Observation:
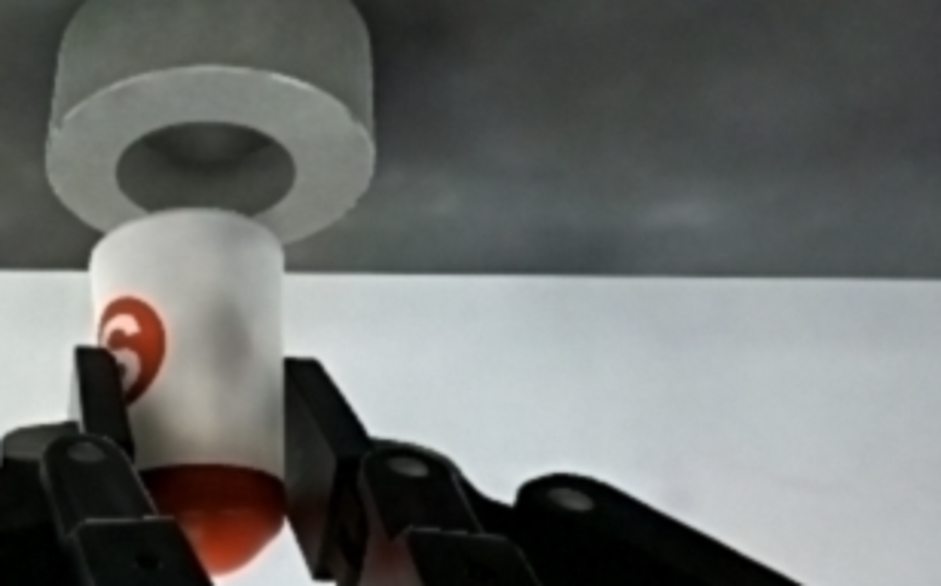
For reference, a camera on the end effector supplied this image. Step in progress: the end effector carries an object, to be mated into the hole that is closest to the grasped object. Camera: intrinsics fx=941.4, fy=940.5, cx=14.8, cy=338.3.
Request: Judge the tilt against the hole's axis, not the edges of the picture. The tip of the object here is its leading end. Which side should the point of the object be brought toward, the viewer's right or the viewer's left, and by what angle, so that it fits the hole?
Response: The viewer's right, 5°
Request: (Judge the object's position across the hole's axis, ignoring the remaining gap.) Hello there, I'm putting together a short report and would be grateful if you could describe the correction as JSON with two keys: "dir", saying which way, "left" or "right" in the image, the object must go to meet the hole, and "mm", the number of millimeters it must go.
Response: {"dir": "right", "mm": 3}
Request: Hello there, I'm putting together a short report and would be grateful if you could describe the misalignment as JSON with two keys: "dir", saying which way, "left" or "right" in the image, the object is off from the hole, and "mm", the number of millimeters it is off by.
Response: {"dir": "left", "mm": 3}
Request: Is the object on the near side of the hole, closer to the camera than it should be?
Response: Yes
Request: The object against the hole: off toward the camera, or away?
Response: toward the camera
